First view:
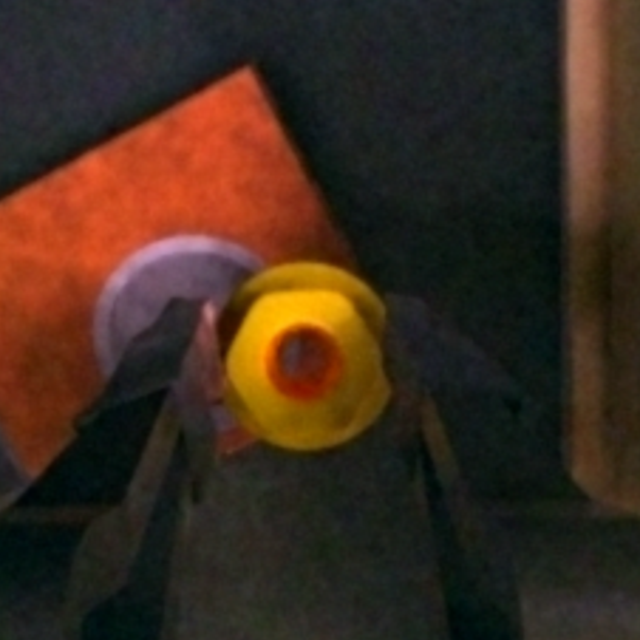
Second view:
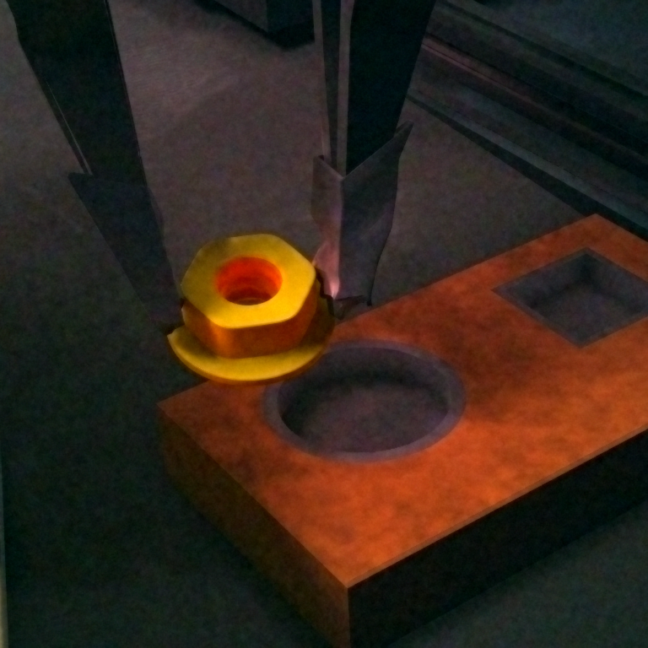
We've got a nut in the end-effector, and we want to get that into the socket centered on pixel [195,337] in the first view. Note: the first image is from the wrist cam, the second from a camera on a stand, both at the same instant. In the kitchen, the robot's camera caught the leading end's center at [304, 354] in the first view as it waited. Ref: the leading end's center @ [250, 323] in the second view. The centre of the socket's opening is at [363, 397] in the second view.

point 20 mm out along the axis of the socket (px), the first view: [184, 369]
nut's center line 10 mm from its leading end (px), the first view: [303, 360]
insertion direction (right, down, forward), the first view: [0.08, -0.24, 0.97]
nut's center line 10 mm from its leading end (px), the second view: [249, 289]
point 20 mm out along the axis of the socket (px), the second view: [360, 322]
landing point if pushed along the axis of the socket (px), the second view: [259, 425]
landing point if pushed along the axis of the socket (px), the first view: [304, 312]
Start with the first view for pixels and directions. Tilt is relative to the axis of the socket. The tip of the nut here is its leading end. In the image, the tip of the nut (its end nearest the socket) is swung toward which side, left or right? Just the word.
right
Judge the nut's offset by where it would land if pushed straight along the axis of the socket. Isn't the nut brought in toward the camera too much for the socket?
Yes
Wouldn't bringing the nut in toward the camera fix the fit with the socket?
No
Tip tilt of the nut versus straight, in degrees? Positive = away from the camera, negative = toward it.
+13.3°
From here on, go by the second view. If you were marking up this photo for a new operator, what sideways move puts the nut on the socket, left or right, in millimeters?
Right, 22.9 mm
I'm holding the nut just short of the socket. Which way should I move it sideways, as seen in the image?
Right.
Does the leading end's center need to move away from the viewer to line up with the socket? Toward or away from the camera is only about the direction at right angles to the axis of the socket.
yes
